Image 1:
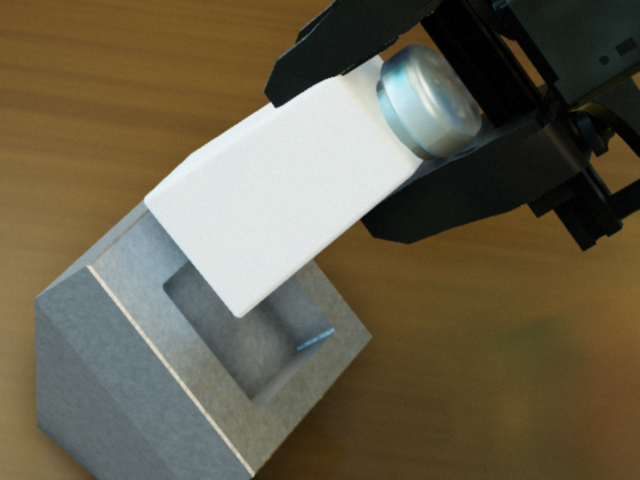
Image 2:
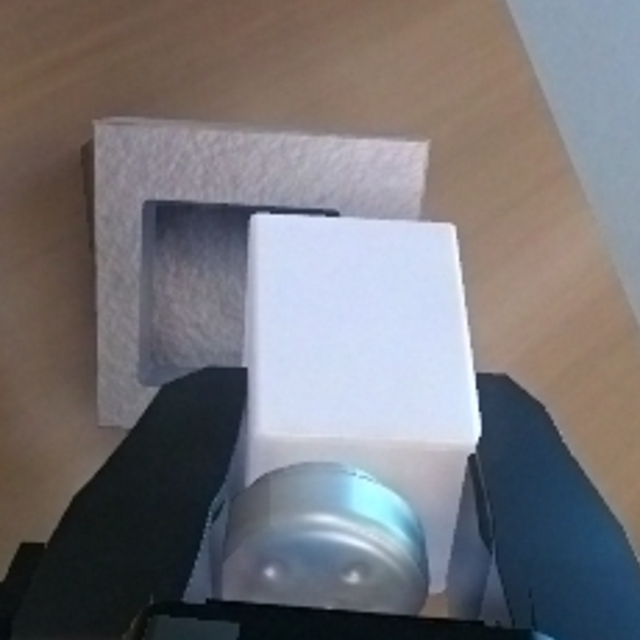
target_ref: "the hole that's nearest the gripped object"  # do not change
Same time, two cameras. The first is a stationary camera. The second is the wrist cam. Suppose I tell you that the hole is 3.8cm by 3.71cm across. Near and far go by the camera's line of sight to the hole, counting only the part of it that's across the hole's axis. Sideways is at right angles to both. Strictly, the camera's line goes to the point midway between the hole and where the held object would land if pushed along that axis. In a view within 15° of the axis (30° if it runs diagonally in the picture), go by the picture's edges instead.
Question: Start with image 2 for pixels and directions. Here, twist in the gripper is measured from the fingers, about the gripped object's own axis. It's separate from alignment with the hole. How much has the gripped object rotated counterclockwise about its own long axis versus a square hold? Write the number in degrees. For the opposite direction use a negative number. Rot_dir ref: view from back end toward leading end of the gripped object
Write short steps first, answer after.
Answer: Across its leading end, its midline runs from [244, 297] to [440, 307]
Square in the fingers, that would run from [244, 300] to [440, 304]
So it's rolled about 2° clockwise
Answer: -2
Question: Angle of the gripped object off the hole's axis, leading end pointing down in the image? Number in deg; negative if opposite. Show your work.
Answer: Leading end at [342, 302]
50 mm back along its center line: [347, 499]
If it were straight, that would be at [350, 397]
The difference has a component of 108.8 px down in the image
At about 7.09 px/mm, that's 108.8 / 7.09 = 15.3 mm
Its back end leans asin(15.3 / 50) = 18° that way, so its leading end points up in the image
Answer: -18
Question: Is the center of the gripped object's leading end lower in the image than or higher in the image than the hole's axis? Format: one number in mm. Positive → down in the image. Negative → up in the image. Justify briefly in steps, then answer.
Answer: Leading end at [342, 302], hole at [235, 301]
Gap along the axis ≈ 7.7 mm
Pushed straight in, it lands at [341, 292]
Its miss has a component of 9.7 px up in the image
Scale that way ≈ 5.1 px/mm
Offset = 9.7 / 5.1 = 1.9 mm
Answer: -1.9
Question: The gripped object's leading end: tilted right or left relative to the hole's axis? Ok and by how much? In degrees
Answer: 0 deg
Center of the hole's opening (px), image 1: [250, 309]
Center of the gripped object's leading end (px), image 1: [212, 236]
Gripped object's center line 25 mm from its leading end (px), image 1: [292, 178]
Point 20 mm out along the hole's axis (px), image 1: [305, 278]
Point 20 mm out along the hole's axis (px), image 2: [223, 329]
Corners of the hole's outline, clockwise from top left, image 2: [138, 198], [340, 210], [326, 398], [137, 385]
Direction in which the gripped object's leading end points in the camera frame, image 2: [0.05, -0.58, 0.81]
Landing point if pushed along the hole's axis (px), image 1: [192, 248]
